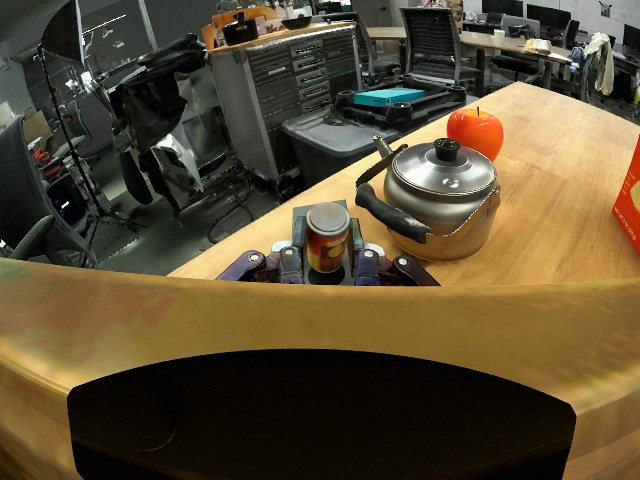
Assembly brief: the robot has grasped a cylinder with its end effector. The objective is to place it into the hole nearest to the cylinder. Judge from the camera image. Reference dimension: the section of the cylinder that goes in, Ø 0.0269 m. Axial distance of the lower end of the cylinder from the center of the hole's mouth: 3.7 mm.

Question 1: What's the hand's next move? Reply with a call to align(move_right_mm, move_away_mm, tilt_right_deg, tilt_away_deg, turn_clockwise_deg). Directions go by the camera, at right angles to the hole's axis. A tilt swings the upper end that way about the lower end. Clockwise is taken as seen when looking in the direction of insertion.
align(-2.0, -12.9, -7, 15, 0)
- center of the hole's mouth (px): (326, 274)
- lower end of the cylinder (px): (325, 257)
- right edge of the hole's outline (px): (344, 270)
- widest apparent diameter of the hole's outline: 38 px
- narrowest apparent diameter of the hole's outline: 28 px
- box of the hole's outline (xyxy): [307, 260, 345, 289]
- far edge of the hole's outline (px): (323, 261)
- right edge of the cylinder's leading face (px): (343, 255)
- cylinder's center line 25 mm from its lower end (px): (326, 239)
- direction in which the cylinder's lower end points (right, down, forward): [-0.02, 0.56, 0.83]
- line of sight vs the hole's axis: 42°
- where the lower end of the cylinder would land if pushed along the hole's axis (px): (326, 261)
